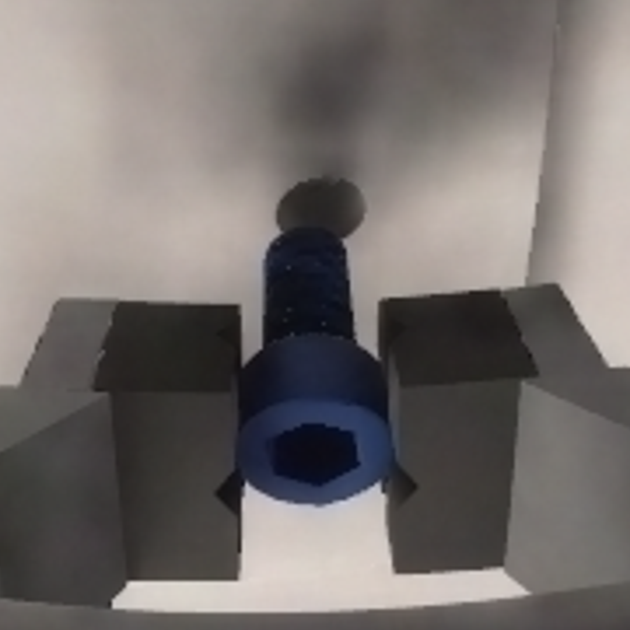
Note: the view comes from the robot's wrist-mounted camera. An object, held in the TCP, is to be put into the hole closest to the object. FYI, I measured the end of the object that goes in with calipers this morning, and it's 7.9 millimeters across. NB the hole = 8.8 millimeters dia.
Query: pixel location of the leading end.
(305, 256)

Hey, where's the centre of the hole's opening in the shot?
(321, 212)

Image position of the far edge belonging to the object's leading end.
(312, 288)

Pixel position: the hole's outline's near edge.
(314, 179)

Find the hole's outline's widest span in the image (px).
90 px

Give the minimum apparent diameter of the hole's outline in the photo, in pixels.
66 px

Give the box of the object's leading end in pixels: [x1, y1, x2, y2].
[263, 223, 346, 289]

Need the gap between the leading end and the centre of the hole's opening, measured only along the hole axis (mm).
3.7 mm

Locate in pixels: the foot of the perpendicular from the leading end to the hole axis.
(327, 236)

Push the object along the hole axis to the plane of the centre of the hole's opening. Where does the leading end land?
(300, 233)

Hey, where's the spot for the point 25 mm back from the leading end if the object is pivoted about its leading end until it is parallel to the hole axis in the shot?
(348, 455)

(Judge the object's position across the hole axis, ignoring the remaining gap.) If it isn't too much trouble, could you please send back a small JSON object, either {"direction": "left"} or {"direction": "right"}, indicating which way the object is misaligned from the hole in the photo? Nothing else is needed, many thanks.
{"direction": "left"}

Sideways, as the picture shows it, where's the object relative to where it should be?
Too far left

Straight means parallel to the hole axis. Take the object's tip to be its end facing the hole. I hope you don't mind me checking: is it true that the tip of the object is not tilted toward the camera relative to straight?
Yes

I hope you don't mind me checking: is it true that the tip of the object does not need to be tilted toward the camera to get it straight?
No

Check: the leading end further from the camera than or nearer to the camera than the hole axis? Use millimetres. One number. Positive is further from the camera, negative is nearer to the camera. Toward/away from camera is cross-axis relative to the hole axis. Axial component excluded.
2.0

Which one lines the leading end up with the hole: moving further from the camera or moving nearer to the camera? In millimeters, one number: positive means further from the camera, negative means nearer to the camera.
-2.0

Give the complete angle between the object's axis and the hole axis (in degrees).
10°
